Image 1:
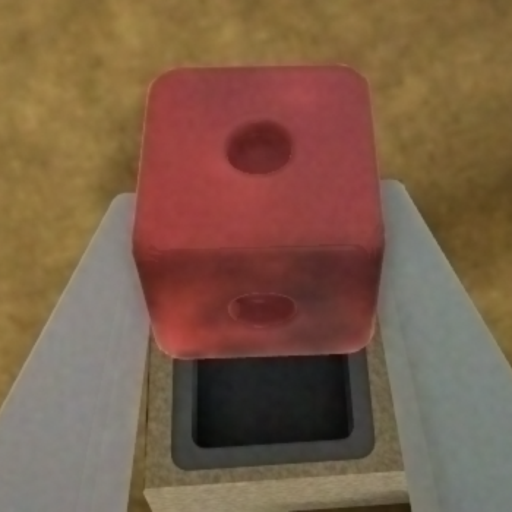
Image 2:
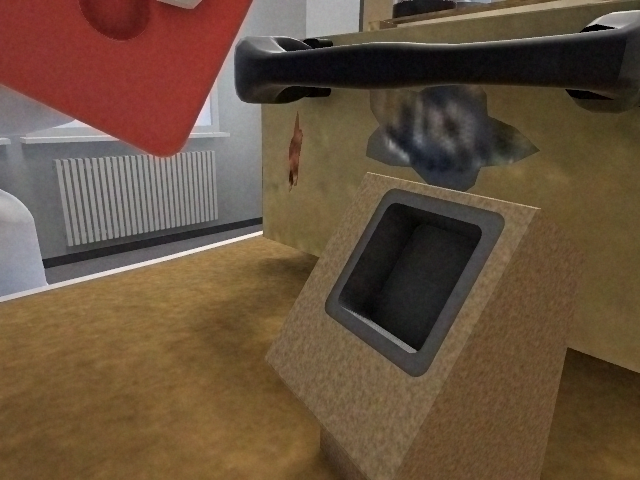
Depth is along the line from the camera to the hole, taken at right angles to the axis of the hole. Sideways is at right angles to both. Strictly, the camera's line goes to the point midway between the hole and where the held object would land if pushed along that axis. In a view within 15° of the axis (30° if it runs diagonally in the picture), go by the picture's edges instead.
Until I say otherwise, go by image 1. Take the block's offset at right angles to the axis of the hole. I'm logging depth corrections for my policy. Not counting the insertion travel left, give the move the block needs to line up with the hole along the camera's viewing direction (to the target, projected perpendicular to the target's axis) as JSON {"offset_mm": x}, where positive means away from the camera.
{"offset_mm": 10}

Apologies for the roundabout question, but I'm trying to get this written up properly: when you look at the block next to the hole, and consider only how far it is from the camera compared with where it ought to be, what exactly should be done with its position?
Move it farther from the camera

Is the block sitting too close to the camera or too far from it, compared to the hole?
Too close

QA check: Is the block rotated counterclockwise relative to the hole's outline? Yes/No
No

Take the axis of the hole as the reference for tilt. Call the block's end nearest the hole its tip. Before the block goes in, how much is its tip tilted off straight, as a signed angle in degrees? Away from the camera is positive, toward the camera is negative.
-5°

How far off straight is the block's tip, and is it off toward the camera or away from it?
5°, toward the camera

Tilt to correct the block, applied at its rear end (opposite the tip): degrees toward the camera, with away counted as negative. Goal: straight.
5°

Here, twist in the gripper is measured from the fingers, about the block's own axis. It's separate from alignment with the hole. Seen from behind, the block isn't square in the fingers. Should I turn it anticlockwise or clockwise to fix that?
anticlockwise

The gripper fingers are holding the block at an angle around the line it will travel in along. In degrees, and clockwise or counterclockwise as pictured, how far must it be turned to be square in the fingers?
2 degrees, counterclockwise

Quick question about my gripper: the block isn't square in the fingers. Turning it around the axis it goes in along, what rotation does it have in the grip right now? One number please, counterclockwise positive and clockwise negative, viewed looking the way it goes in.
-2°
